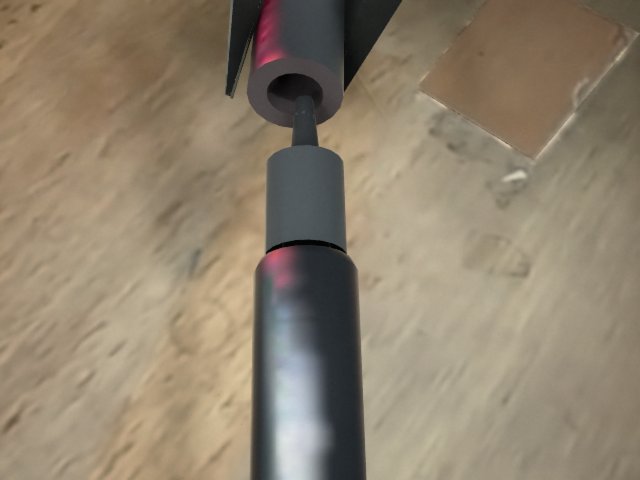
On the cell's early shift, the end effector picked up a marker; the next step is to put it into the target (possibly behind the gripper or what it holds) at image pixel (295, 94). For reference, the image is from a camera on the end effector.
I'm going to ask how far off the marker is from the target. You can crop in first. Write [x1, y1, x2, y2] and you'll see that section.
[140, 30, 380, 270]
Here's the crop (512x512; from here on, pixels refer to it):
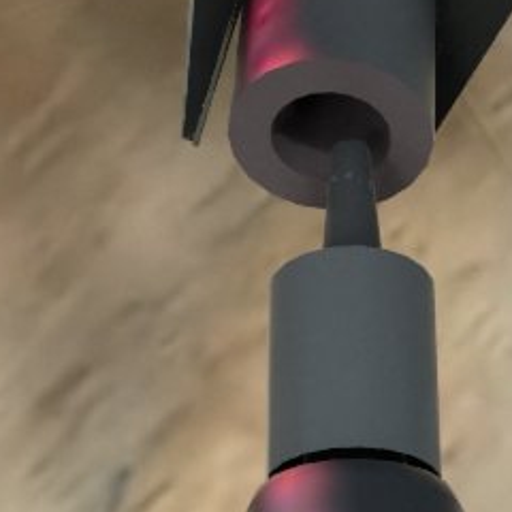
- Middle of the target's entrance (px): (330, 138)
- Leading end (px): (350, 148)
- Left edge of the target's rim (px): (269, 133)
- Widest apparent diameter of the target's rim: 121 px
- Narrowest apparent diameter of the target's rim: 88 px
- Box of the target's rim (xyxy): [270, 92, 391, 181]
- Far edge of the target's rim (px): (328, 181)
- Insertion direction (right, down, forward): [0.03, -0.82, 0.57]
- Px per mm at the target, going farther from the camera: 9.8
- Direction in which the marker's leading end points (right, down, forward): [-0.02, -0.90, 0.44]
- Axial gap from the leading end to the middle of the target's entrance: 0.13 cm
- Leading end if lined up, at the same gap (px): (329, 150)
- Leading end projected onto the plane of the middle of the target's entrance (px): (351, 136)
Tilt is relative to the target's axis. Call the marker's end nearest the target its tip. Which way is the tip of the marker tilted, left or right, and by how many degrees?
Left, 3 degrees
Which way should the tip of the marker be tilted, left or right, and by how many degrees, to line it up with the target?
Right, 3 degrees
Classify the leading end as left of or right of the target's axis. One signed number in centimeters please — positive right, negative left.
0.15
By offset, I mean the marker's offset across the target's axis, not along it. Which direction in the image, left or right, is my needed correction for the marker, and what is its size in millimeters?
Left, 1.5 mm
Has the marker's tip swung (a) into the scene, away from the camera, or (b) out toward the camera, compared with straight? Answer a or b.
b
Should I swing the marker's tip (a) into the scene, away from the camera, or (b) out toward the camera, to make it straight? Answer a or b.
a
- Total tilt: 9°
